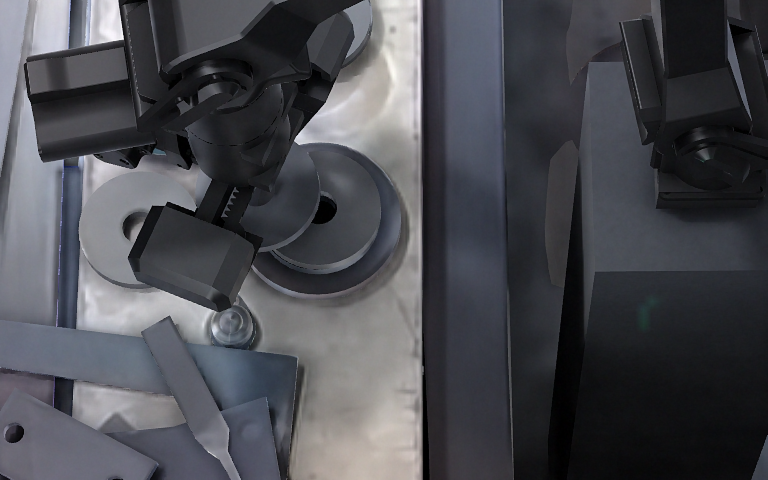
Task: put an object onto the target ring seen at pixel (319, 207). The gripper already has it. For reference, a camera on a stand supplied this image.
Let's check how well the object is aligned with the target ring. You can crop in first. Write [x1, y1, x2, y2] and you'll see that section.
[50, 30, 430, 410]
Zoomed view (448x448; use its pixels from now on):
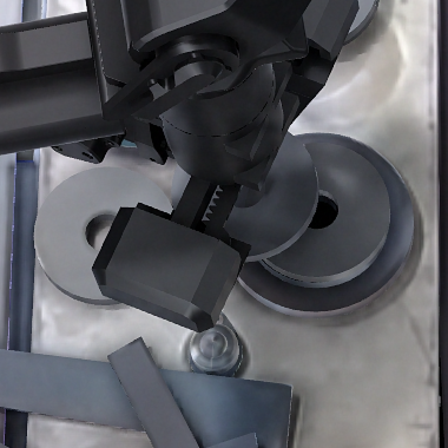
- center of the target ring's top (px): (317, 209)
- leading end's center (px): (246, 193)
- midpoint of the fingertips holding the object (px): (246, 195)
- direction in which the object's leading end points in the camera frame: [0.11, 0.35, 0.93]
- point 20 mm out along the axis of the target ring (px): (315, 194)
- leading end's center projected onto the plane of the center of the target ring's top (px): (248, 207)
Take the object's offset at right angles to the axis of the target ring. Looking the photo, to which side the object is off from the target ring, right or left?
Left
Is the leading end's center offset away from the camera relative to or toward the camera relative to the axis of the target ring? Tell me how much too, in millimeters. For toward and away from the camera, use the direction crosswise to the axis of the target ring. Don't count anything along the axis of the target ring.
6.7 mm away
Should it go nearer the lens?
Yes
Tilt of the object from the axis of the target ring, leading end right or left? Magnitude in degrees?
5 degrees right
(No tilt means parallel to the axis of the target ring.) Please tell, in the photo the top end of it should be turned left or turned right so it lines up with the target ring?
right
